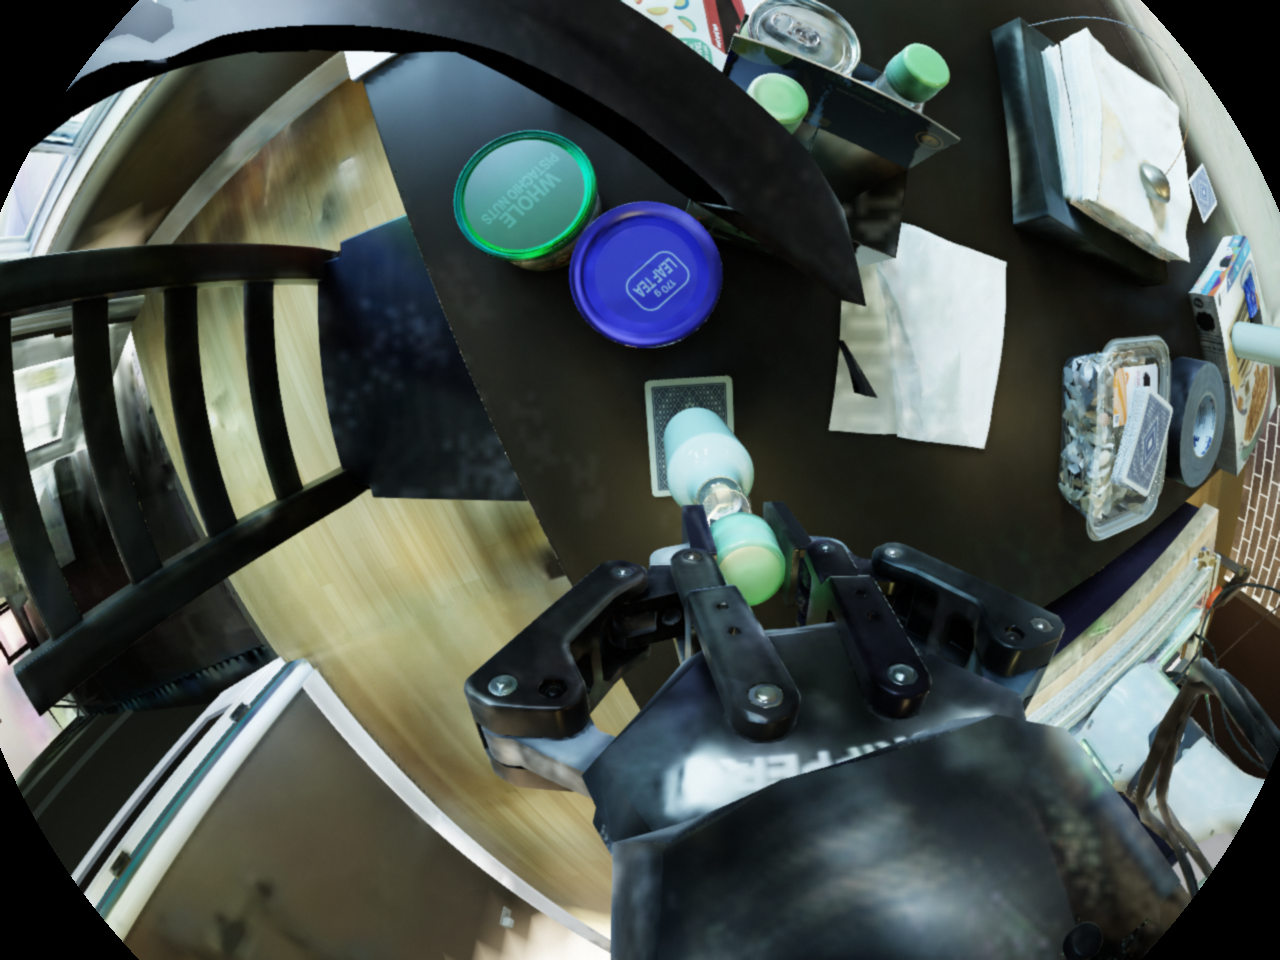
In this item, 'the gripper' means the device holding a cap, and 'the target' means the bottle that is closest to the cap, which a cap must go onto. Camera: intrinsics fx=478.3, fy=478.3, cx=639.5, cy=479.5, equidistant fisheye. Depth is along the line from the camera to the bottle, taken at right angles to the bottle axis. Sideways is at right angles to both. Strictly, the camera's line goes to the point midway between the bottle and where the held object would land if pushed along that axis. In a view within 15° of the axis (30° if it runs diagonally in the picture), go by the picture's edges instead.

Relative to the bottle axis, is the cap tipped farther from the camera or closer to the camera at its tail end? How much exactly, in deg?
1° farther
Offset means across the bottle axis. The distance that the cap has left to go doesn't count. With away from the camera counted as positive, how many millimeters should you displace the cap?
6.2 mm
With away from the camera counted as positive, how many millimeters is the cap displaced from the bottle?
-6.2 mm
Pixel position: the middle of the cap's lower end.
(738, 546)
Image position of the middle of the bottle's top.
(730, 524)
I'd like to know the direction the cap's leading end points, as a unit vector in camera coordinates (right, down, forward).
[0.02, -0.32, 0.95]
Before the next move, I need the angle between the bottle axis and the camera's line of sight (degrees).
25
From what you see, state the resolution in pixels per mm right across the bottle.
2.4
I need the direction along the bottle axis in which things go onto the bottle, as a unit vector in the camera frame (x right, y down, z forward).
[0.02, -0.30, 0.95]
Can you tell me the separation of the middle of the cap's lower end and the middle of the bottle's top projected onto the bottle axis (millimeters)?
32.5
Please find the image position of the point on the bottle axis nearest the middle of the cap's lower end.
(743, 560)
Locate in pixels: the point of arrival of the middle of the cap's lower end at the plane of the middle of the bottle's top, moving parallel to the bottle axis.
(724, 511)
